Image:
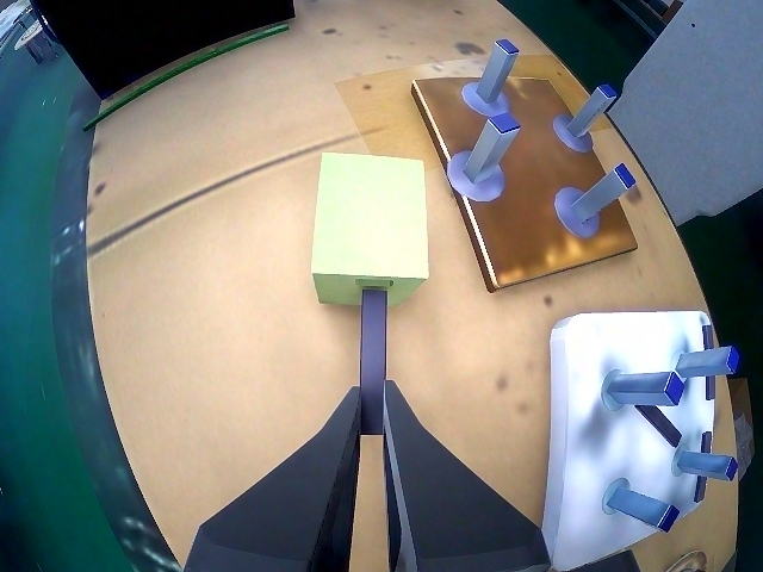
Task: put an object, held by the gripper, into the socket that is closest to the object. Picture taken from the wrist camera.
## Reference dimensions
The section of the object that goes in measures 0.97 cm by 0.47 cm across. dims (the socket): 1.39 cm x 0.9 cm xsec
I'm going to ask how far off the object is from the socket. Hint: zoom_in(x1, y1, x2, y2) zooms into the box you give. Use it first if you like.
zoom_in(310, 250, 460, 400)
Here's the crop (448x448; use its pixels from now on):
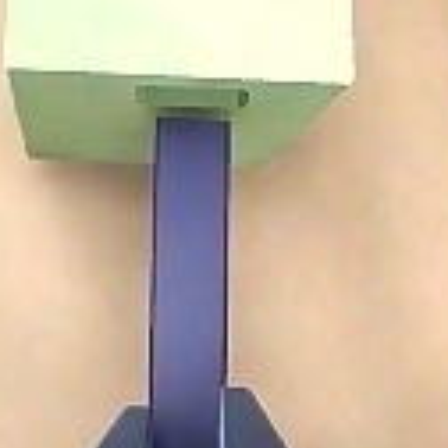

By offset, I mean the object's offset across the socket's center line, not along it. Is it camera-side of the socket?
No.

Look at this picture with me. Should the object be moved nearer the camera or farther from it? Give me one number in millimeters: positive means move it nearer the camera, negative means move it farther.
+5.4 mm
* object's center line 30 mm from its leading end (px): (188, 365)
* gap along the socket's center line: 1.2 mm
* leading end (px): (193, 118)

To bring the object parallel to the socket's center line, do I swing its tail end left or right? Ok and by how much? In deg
right, 1 deg
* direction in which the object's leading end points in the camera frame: [0.02, -0.97, 0.25]
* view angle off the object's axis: 76 deg

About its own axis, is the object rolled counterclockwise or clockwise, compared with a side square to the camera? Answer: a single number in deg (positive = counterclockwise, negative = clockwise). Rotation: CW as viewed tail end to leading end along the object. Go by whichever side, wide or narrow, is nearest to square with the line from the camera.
-6
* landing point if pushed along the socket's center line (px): (193, 108)
